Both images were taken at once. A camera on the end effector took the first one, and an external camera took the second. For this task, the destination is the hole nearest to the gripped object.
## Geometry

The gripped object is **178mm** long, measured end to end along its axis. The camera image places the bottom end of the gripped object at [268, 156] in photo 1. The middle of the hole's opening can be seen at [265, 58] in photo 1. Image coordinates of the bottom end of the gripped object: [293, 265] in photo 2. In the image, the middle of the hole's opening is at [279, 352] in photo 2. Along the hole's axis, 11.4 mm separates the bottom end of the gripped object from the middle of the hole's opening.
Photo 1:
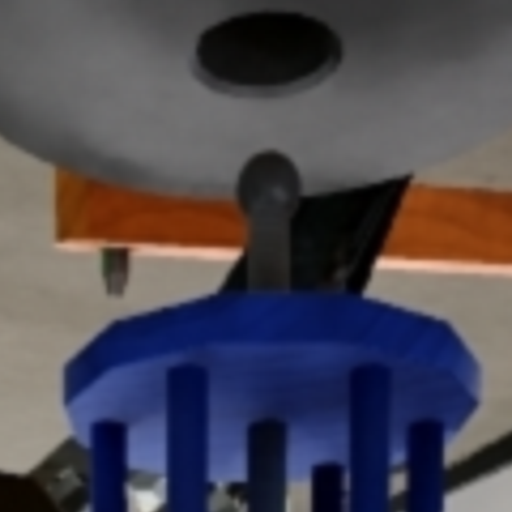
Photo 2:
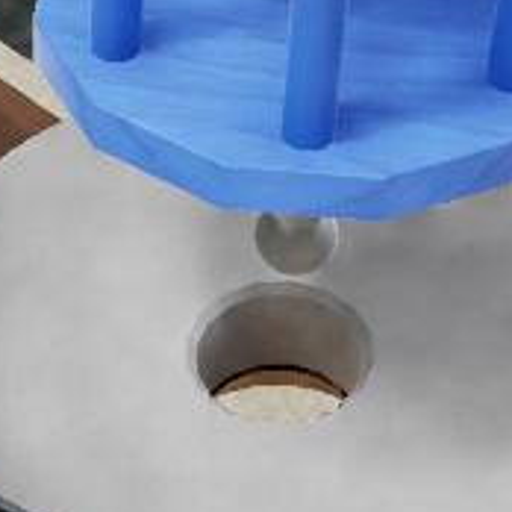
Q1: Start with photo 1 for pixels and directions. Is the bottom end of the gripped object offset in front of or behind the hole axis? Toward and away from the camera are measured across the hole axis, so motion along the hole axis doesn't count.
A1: in front

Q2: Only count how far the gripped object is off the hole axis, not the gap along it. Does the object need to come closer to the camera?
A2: No.

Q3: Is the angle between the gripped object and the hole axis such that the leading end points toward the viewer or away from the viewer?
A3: away

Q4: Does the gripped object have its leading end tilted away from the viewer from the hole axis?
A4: yes

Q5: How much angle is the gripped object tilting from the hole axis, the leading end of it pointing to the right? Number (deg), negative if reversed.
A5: 0

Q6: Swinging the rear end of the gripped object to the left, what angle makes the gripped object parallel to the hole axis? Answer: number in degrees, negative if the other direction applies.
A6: 0
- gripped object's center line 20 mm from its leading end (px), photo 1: [267, 326]
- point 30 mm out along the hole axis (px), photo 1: [264, 325]
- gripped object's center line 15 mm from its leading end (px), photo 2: [304, 144]
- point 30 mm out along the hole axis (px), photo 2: [282, 137]
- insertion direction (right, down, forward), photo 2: [0.04, 0.64, 0.76]
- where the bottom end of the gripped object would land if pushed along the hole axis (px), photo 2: [291, 342]
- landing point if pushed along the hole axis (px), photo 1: [269, 50]
